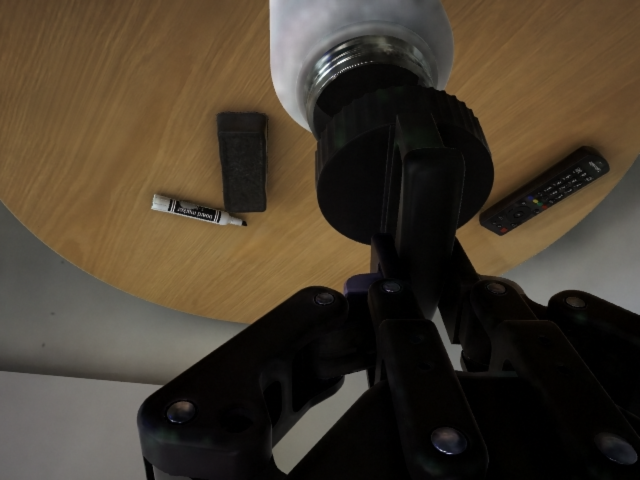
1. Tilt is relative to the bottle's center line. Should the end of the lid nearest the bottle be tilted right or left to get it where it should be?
left
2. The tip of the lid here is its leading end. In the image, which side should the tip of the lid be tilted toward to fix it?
Left
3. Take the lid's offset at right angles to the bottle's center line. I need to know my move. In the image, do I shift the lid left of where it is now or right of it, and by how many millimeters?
Left of it, 6.9 mm
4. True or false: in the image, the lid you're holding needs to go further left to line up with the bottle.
True
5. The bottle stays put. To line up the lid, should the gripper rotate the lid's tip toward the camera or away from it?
Rotate the tip 4.3° toward the camera.
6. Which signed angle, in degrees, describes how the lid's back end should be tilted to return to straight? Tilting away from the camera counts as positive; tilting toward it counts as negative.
+4.3°
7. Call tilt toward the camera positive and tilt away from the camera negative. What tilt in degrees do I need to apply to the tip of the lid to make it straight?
+4.3°
